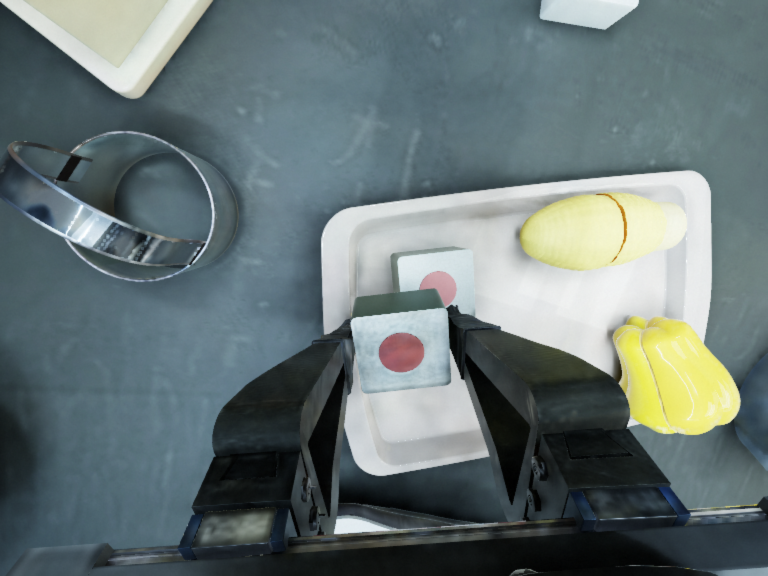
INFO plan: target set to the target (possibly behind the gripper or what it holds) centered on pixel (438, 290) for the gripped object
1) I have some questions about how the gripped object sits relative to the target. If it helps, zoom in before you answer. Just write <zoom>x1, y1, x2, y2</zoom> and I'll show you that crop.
<zoom>210, 170, 500, 460</zoom>
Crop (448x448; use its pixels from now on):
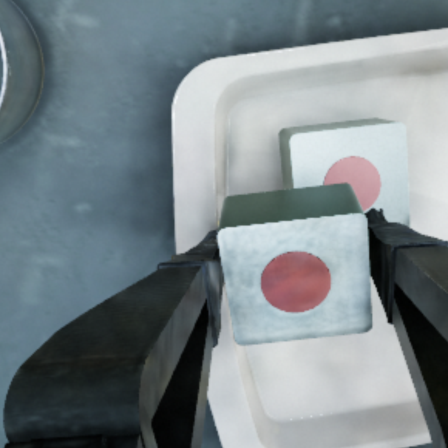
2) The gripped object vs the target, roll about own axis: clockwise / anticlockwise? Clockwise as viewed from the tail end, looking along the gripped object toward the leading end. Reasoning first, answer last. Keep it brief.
Across its leading end, its midline runs from (230, 250) to (355, 236)
Matched to the target, that would run from (230, 248) to (355, 238)
So it's rolled about 2° anticlockwise
Answer: anticlockwise
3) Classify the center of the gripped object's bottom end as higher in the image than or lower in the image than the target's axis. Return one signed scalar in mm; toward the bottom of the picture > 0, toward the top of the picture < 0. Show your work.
Leading end at (292, 243), target at (352, 185)
Gap along the axis ≈ 6.0 mm
Pushed straight on, it lands at (289, 237)
Its miss has a component of 49.7 px toward the bottom of the picture
Scale that way ≈ 3.14 px/mm
Offset = 49.7 / 3.14 = 15.8 mm
Answer: +15.8
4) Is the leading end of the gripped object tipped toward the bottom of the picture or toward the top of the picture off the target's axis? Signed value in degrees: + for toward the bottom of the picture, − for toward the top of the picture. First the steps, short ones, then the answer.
Leading end at (292, 243)
20 mm back along its center line: (297, 279)
If it were straight, that would be at (306, 266)
The difference has a component of 12.9 px toward the bottom of the picture
At about 3.63 px/mm, that's 12.9 / 3.63 = 3.6 mm
Its tail end leans asin(3.6 / 20) = 10° that way, so its leading end points toward the top of the picture
Answer: -10
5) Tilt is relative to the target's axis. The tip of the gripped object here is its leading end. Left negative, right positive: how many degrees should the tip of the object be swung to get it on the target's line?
-7°
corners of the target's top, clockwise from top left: (288, 134), (407, 121), (412, 233), (298, 249)
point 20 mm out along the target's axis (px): (374, 200)
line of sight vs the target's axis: 21 deg
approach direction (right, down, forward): [-0.14, -0.19, 0.97]
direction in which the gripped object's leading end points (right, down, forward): [-0.02, -0.36, 0.93]
